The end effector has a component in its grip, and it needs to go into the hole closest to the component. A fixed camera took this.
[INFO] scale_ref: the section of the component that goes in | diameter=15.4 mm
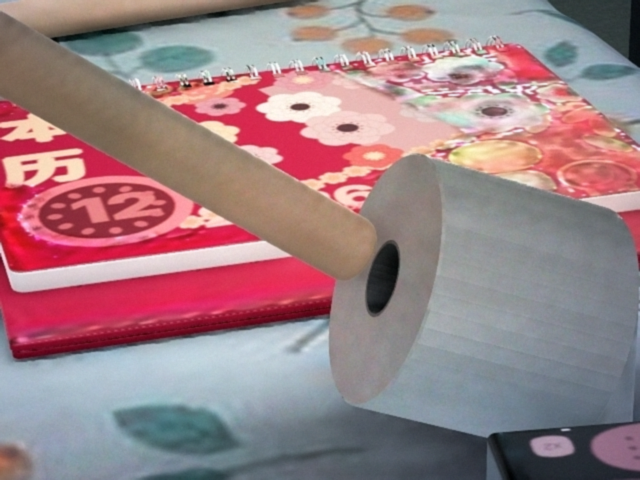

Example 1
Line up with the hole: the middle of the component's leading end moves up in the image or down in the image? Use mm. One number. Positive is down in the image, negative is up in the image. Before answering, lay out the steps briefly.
Leading end at (365, 257), hole at (382, 278)
Gap along the axis ≈ 7.9 mm
Pushed straight in, it lands at (396, 265)
Its miss has a component of 16.1 px up in the image
Scale that way ≈ 4.35 px/mm
Offset = 16.1 / 4.35 = 3.7 mm
Answer: 3.7
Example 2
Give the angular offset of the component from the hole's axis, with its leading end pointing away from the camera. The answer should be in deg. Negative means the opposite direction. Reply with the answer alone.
7
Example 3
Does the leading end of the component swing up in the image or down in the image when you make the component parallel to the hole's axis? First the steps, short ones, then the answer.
Leading end at (365, 257)
50 mm back along its center line: (185, 156)
If it were straight, that would be at (158, 202)
The difference has a component of 50.0 px up in the image
At about 4.61 px/mm, that's 50.0 / 4.61 = 10.8 mm
Its back end leans asin(10.8 / 50) = 12° that way, so its leading end points down in the image
Answer: up
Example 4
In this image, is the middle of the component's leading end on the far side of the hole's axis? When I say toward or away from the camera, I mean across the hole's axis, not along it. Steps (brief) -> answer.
Leading end at (365, 257), hole at (382, 278)
Gap along the axis ≈ 7.9 mm
Pushed straight in, it lands at (396, 265)
Its miss has a component of 10.0 px towards the camera
Scale that way ≈ 1.63 px/mm
Offset = 10.0 / 1.63 = 6.1 mm
Answer: no
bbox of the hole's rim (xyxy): [366, 243, 398, 313]
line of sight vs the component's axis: 63°
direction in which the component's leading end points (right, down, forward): [0.79, 0.44, 0.43]
